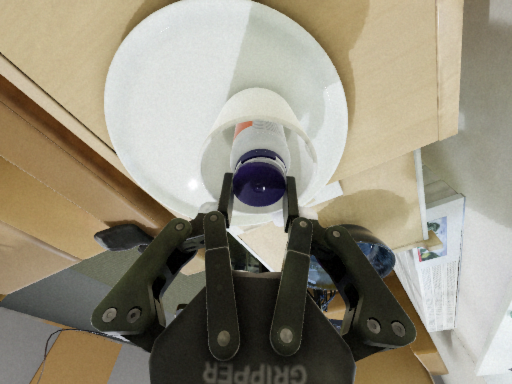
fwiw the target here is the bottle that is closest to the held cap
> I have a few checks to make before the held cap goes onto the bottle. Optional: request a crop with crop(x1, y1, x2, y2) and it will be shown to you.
crop(210, 120, 310, 220)
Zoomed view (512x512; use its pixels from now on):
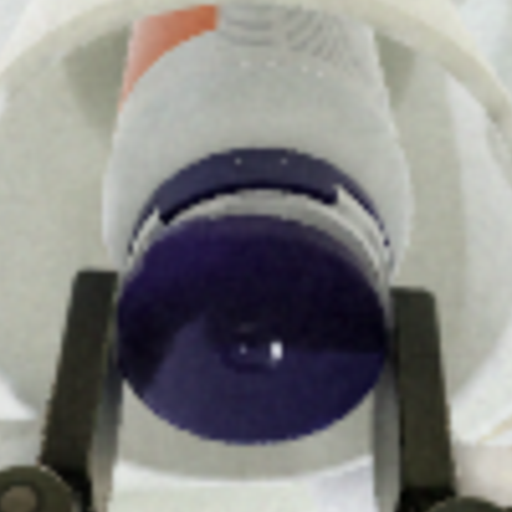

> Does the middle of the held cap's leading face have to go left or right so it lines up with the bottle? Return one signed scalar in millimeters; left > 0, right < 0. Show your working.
Leading end at (248, 325), bottle at (259, 306)
Gap along the axis ≈ 2.3 mm
Pushed straight on, it lands at (248, 315)
Its miss has a component of 11.7 px left
Scale that way ≈ 7.02 px/mm
Offset = 11.7 / 7.02 = 1.7 mm
Final answer: -1.7
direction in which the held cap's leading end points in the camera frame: [0.03, -0.65, 0.76]
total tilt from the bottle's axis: 2°
